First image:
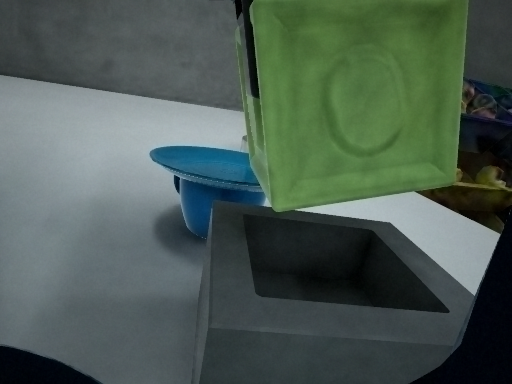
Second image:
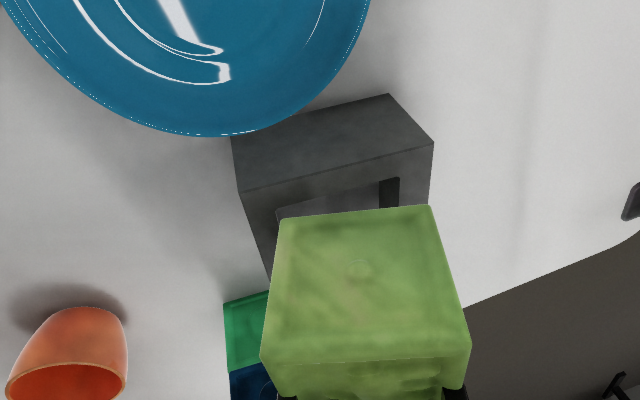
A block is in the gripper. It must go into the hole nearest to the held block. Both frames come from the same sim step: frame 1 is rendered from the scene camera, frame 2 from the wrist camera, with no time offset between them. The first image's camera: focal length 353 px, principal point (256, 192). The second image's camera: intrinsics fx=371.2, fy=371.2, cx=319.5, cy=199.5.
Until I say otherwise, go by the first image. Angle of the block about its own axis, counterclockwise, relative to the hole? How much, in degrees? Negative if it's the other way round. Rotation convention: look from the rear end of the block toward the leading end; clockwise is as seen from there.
2.0
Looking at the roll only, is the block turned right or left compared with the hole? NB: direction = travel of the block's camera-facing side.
right
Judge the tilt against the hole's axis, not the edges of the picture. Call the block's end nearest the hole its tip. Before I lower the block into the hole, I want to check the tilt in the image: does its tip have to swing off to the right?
No
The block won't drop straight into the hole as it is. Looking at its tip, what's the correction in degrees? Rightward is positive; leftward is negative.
-15.2°
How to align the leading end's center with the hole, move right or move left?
right
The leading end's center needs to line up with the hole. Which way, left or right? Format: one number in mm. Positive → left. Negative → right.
-4
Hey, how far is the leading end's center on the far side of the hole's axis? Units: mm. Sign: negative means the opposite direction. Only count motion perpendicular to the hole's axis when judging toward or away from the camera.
11
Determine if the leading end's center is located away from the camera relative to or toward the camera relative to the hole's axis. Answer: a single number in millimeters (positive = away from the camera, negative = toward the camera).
11
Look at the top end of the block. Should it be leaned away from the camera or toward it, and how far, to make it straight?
Away from the camera, 5.0 degrees
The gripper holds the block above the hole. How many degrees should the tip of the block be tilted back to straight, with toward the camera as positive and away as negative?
+5.0°
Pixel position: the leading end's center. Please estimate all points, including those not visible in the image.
(335, 176)
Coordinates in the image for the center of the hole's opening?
(328, 254)
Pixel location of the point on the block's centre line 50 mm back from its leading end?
(329, 20)
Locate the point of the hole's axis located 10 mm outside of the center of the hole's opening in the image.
(335, 227)
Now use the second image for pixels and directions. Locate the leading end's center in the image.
(359, 257)
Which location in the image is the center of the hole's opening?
(343, 235)
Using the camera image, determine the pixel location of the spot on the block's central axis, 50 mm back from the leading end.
(368, 384)
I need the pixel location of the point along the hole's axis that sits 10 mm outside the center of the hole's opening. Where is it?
(349, 251)
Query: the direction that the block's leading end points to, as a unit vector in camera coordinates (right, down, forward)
[0.03, -0.66, 0.75]
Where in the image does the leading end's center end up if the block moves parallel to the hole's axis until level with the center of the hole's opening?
(341, 217)
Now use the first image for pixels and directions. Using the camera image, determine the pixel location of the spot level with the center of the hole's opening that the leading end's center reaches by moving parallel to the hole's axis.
(319, 238)
